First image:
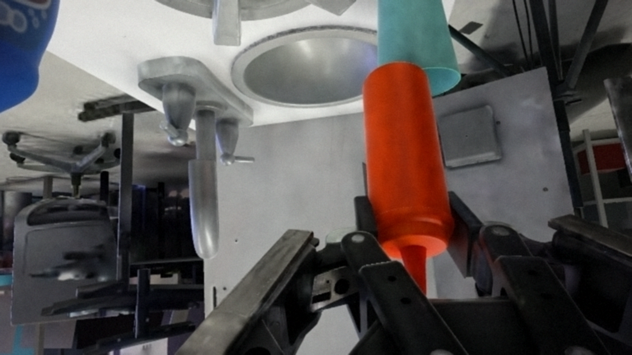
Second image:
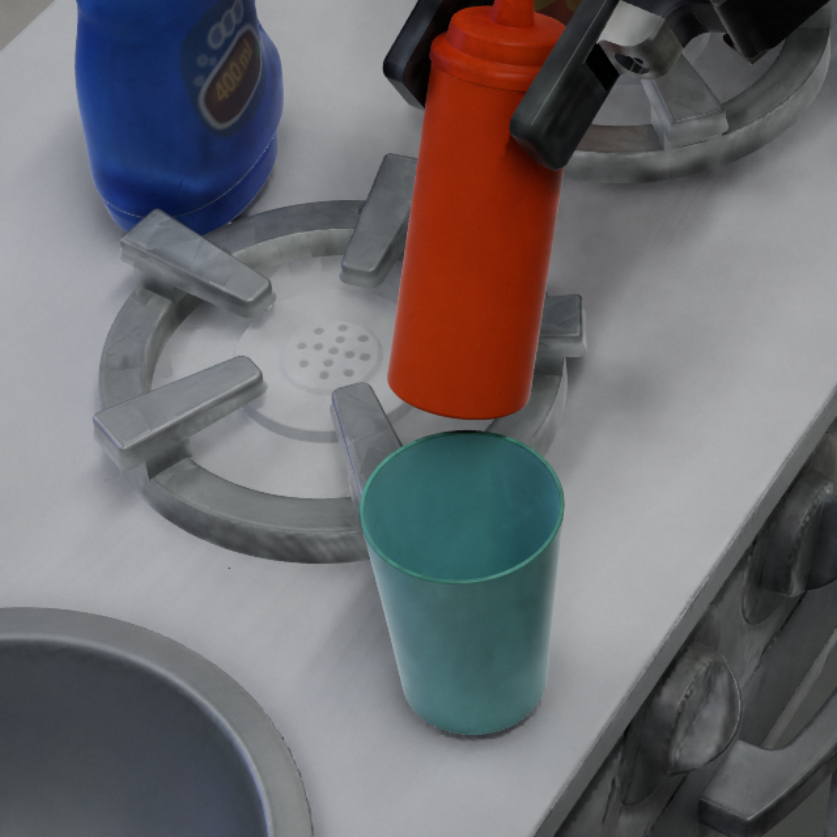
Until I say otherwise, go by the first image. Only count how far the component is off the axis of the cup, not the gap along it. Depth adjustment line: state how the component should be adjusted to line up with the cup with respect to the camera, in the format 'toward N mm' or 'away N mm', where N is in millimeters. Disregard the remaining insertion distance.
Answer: away 26.7 mm
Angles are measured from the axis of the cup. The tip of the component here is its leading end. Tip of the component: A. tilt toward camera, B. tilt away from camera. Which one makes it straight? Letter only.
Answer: A
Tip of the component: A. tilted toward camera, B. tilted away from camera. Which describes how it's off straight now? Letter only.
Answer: B
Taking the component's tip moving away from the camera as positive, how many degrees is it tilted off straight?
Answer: 24°
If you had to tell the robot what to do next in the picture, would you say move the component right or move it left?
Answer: I'd say move it right.
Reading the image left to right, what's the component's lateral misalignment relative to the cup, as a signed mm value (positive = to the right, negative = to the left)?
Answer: -12.8 mm
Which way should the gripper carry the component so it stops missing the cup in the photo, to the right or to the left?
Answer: It should carry it to the right.
